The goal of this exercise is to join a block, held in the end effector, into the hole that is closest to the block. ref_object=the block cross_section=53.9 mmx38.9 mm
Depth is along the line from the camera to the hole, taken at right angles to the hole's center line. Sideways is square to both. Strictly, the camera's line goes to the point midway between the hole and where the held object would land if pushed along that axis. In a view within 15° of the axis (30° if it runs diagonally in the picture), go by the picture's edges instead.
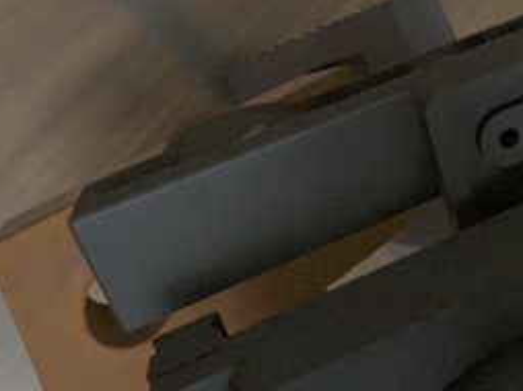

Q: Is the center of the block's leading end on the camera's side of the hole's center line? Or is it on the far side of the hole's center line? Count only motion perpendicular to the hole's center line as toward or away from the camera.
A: camera's side
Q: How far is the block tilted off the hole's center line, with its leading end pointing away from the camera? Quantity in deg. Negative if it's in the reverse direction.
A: -6
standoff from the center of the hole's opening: 9 mm
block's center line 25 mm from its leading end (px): (294, 177)
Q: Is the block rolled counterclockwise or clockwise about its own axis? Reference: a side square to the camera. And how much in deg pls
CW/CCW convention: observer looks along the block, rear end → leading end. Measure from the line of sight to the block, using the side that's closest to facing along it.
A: 14° clockwise
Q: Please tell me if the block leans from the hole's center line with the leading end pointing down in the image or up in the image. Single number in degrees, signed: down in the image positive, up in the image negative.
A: 3
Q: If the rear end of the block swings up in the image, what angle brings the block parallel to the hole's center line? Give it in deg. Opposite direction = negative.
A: -3
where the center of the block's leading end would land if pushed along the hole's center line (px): (375, 127)
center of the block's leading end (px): (355, 140)
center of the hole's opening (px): (363, 129)
